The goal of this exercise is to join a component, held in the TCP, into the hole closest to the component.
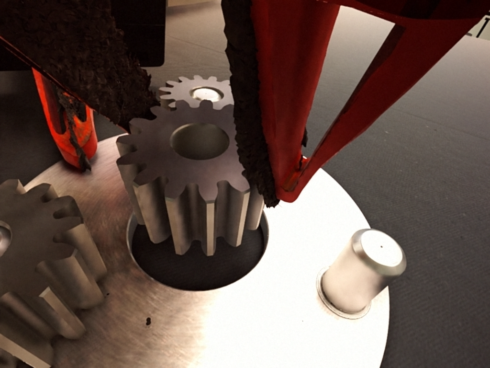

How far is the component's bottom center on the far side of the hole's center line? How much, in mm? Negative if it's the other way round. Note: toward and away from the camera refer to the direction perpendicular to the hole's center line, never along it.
0

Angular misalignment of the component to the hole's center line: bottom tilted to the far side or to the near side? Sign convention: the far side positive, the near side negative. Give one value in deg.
4

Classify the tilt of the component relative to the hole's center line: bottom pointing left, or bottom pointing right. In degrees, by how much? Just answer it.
Right, 2 degrees
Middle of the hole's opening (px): (201, 222)
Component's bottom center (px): (202, 199)
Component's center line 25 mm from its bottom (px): (200, 140)
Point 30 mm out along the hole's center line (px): (203, 159)
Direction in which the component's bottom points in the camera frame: [-0.10, 0.67, 0.74]
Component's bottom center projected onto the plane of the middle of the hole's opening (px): (201, 222)
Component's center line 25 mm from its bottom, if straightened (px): (204, 136)
